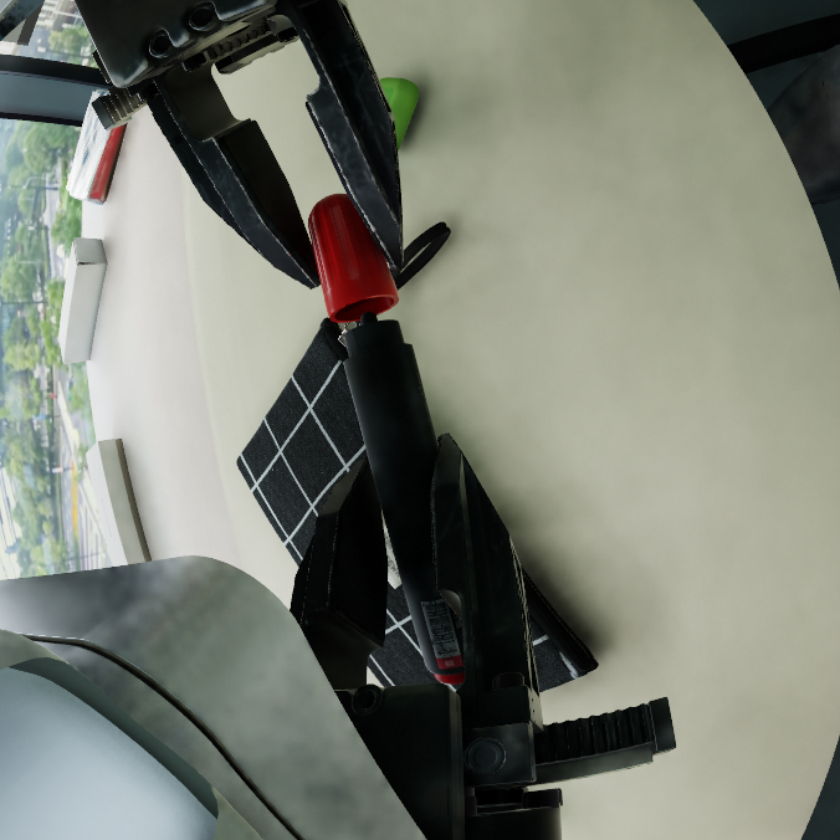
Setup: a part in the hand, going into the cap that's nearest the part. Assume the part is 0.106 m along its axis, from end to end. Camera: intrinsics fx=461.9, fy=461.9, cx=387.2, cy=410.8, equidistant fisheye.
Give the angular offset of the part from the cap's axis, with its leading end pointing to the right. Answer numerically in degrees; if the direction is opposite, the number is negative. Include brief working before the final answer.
Leading end at [366, 311]
50 mm back along its center line: [413, 492]
If it were straight, that would be at [418, 491]
The difference has a component of 5.0 px to the left
At about 3.81 px/mm, that's 5.0 / 3.81 = 1.3 mm
Its tail end leans asin(1.3 / 50) = 1° that way, so its leading end points to the right
=> 1
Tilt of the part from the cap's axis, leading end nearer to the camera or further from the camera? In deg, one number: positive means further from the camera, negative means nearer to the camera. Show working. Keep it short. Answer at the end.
If it were straight, the part would be seen about 74° from end-on
It's seen about 74° from end-on
Its tail end leans 74 - 74 = 0°
=> 0
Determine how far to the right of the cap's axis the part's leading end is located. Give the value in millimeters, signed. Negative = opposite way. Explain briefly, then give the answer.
Leading end at [366, 311], cap at [364, 309]
Gap along the axis ≈ 0.4 mm
Pushed straight in, it lands at [366, 310]
Its miss has a component of 1.5 px to the right
Scale that way ≈ 3.72 px/mm
Offset = 1.5 / 3.72 = 0.4 mm
=> 0.4
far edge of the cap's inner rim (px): [366, 317]
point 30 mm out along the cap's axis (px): [395, 417]
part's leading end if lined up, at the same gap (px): [364, 310]
